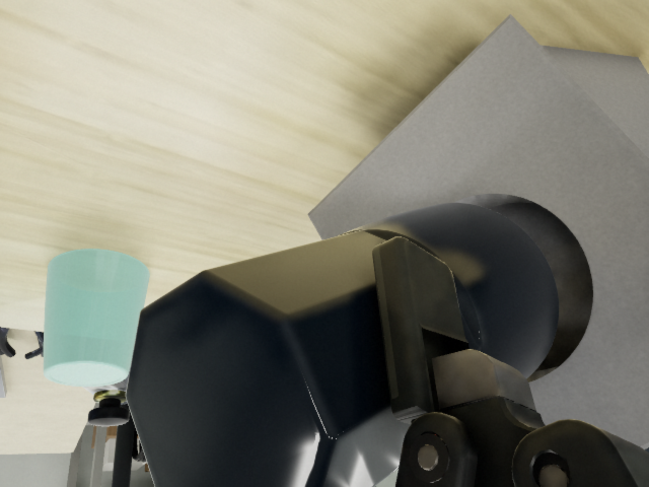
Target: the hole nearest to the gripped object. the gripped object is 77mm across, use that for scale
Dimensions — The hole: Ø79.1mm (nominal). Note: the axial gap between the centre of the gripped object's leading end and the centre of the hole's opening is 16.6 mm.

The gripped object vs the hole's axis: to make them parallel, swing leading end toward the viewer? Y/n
Yes

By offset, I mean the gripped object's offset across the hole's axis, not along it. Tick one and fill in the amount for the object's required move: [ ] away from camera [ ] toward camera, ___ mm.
Toward camera, 7.7 mm

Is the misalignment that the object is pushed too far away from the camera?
Yes

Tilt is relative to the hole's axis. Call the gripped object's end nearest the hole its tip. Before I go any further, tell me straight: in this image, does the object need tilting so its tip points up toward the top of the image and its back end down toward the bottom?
No

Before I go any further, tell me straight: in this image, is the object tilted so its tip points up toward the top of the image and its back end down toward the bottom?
Yes
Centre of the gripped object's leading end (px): (454, 300)
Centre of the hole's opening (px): (487, 288)
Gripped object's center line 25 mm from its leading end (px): (429, 311)
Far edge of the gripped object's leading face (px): (370, 309)
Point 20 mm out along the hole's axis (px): (468, 290)
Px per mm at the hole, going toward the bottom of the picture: 2.4
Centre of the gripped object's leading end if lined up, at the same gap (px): (471, 290)
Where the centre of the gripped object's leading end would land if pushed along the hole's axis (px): (470, 298)
